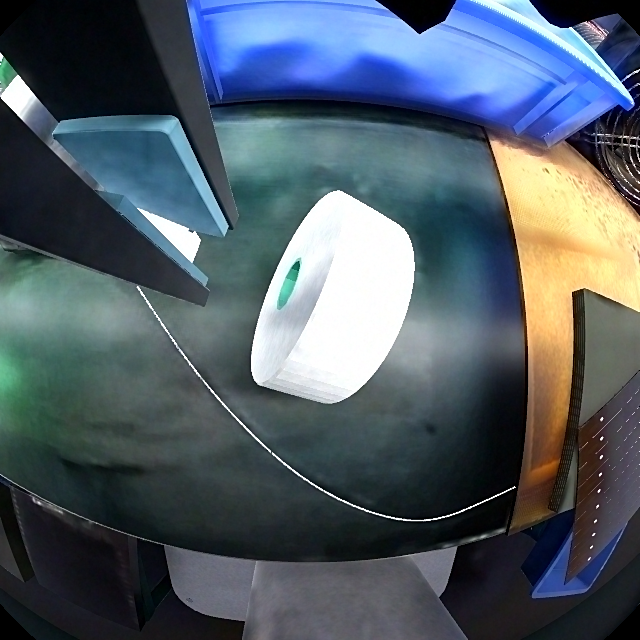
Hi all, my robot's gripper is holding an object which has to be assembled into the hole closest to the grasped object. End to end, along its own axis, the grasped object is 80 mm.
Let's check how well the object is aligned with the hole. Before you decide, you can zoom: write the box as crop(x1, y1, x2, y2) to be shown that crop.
crop(160, 190, 370, 400)
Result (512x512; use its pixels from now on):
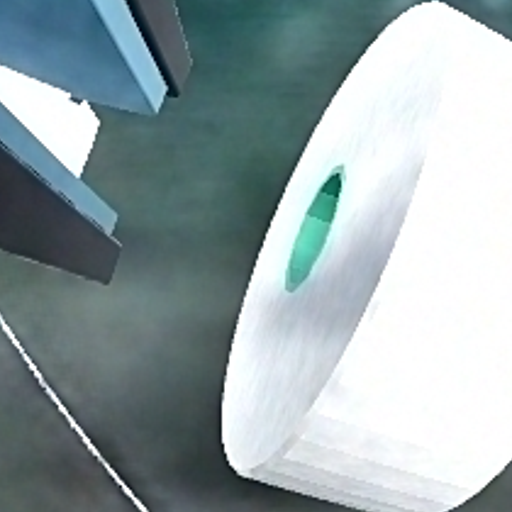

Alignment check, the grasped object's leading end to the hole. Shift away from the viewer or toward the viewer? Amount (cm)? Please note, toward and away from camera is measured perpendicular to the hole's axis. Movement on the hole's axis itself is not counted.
away, 0.2 cm

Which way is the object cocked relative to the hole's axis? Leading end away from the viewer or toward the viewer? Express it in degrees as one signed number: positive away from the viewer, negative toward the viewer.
+9

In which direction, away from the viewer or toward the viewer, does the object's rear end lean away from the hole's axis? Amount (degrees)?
toward, 9 degrees
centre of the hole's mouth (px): (313, 227)
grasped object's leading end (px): (83, 160)
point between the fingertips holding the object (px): (21, 133)
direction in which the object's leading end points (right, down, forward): [0.81, 0.31, 0.51]
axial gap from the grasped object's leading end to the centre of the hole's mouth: 2.7 cm
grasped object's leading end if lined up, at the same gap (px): (94, 138)
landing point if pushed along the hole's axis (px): (308, 250)
